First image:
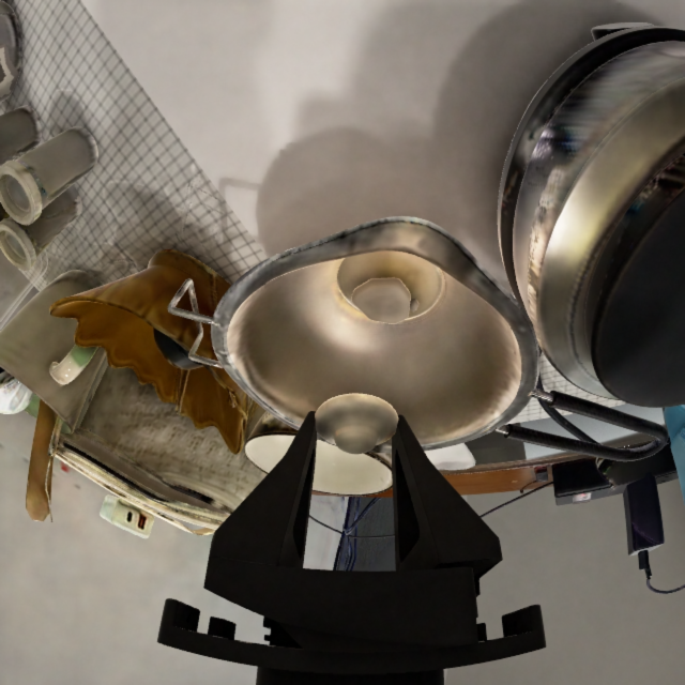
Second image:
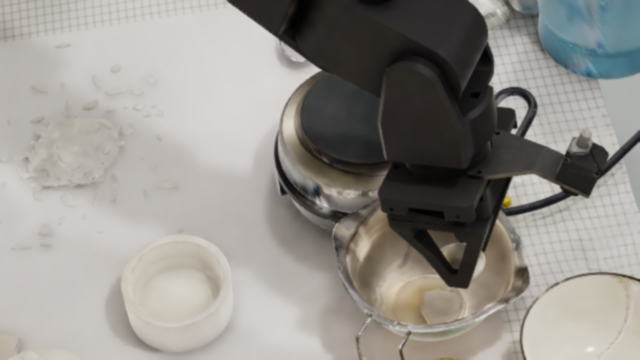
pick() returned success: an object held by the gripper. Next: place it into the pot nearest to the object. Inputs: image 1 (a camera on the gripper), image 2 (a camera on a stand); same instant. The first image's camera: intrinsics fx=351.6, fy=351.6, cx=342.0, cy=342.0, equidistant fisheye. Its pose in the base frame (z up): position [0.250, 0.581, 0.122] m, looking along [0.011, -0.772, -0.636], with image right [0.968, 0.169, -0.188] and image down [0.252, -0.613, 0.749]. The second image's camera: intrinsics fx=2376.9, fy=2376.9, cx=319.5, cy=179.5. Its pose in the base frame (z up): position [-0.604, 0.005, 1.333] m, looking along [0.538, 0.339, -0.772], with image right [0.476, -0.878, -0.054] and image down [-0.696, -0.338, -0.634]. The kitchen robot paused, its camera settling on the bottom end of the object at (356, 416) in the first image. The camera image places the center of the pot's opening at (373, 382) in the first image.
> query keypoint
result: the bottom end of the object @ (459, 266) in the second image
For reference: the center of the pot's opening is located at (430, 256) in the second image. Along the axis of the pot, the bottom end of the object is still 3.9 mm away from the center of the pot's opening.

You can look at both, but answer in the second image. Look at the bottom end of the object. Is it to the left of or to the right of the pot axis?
Right

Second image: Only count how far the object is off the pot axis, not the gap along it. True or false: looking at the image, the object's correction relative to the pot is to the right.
False

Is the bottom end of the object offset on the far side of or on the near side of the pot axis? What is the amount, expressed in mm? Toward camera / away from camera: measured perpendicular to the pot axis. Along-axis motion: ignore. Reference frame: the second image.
Near side, 11.7 mm

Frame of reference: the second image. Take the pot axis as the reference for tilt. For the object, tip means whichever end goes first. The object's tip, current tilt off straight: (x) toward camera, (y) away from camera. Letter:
x

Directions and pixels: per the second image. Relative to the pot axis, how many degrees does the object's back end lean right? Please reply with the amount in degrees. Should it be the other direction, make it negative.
-4.1

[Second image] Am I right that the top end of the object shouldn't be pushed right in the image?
No
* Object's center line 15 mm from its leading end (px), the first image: (355, 446)
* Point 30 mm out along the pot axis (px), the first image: (360, 454)
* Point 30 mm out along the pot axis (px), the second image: (429, 229)
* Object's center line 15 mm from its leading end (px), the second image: (457, 249)
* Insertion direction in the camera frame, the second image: [0.05, 0.63, 0.77]
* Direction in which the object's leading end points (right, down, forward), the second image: [0.12, 0.76, 0.64]
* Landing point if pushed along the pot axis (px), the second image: (459, 269)
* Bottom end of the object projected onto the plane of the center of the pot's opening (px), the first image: (357, 408)
